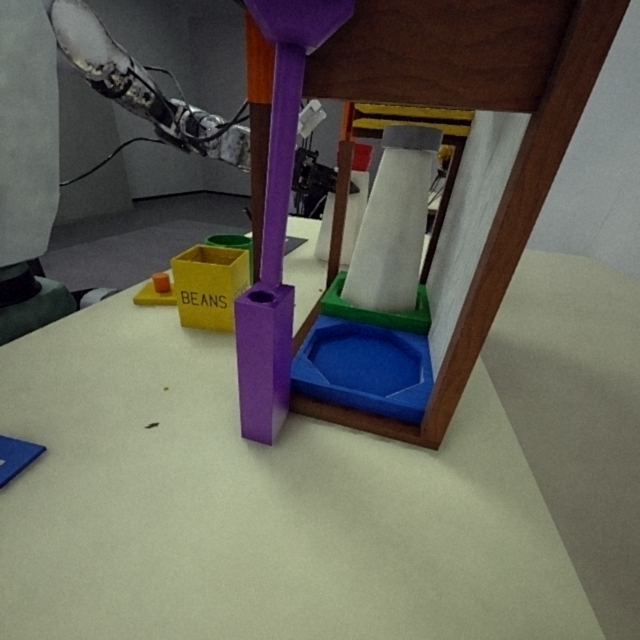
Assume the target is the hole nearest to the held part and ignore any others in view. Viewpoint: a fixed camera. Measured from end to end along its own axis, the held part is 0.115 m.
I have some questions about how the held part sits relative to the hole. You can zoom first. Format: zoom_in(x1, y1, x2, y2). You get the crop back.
zoom_in(190, 220, 300, 330)
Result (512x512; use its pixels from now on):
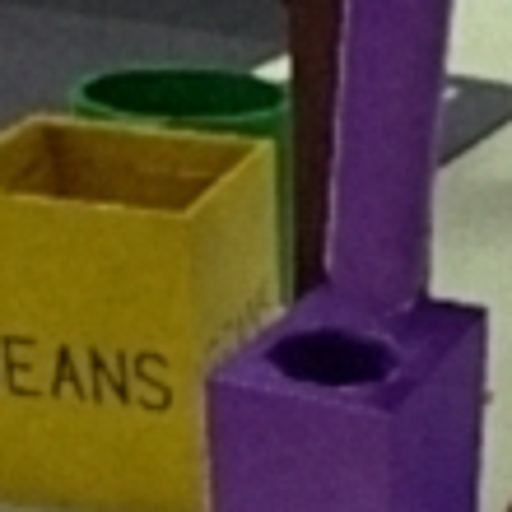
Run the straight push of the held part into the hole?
Not yet. Swing the held part's top 4° left and 4° farther from the camera, pivoting on its bottom. Move the held part 3.6 mm left and 2.9 mm farther from the camera. Then push it straight in.
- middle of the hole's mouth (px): (336, 355)
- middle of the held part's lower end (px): (373, 301)
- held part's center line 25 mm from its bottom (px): (395, 50)
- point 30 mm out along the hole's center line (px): (335, 59)
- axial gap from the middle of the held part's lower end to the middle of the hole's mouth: 7.3 mm
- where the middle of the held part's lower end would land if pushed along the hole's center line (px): (372, 368)
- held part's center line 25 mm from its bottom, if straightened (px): (375, 43)
